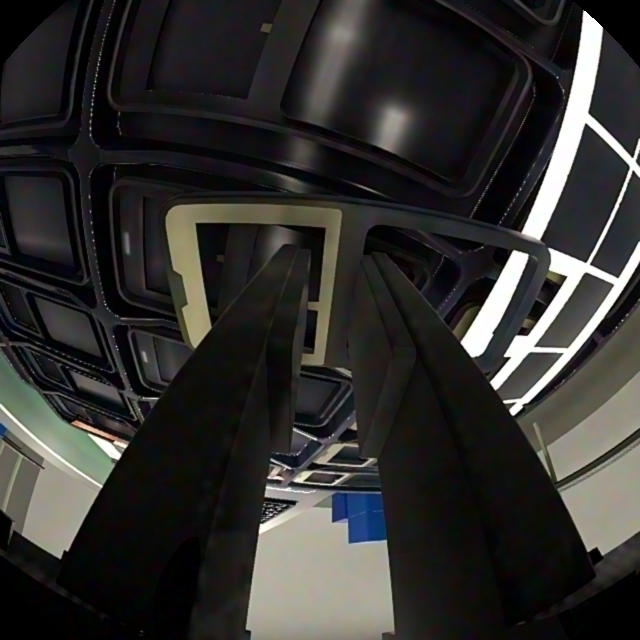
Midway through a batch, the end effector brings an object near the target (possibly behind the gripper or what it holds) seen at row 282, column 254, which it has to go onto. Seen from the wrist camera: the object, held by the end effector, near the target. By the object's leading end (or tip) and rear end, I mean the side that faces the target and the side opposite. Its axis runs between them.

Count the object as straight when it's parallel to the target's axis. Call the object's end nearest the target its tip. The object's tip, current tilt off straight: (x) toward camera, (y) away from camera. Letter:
y
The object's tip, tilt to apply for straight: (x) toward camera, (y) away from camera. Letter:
x
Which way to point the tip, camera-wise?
Toward the camera.
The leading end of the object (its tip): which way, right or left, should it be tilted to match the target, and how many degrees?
Left, 2°
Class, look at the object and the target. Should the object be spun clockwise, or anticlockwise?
clockwise
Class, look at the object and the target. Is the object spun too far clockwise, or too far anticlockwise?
anticlockwise
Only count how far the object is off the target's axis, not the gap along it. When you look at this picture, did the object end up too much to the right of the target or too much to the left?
right
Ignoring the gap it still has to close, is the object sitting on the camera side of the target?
Yes
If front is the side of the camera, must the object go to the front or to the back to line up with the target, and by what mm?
To the back, 8.1 mm.
